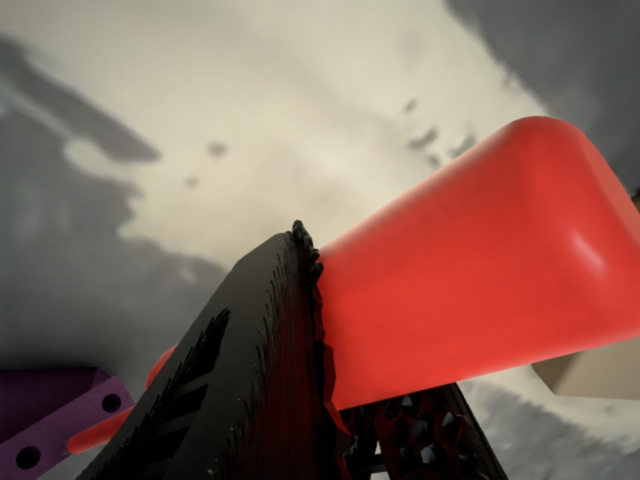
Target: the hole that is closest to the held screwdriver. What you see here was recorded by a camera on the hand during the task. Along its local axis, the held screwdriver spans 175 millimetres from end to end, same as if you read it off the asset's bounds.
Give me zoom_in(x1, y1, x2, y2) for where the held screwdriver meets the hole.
zoom_in(0, 350, 130, 480)
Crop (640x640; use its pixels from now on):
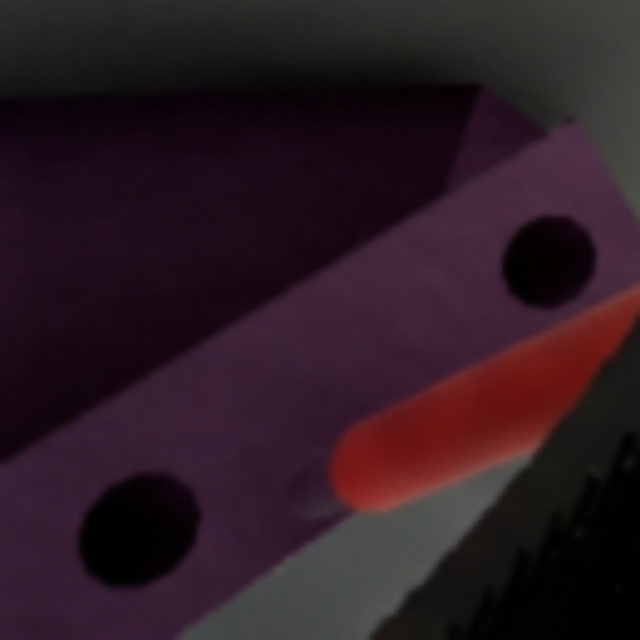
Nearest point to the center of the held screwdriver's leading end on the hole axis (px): [174, 512]

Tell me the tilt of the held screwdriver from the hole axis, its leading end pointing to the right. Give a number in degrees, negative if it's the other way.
-1
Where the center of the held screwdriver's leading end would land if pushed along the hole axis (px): [273, 510]
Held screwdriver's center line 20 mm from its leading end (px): [410, 448]

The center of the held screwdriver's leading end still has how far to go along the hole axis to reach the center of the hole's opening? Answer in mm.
Unclear when looking along the axis: roughly 0 to 17 mm. A look from the side would help.
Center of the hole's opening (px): [140, 529]

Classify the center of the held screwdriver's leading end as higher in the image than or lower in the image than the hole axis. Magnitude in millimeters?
2.0 mm higher
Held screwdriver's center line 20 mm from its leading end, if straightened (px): [402, 450]
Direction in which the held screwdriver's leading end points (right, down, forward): [-0.67, 0.43, 0.61]
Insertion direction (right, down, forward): [-0.65, 0.43, 0.63]
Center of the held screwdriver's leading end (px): [311, 492]
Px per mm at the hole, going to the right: 16.1

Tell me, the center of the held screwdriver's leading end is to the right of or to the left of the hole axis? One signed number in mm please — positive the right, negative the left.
7.9

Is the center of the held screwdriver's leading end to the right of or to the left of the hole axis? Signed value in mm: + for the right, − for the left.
7.9
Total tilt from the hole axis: 1°
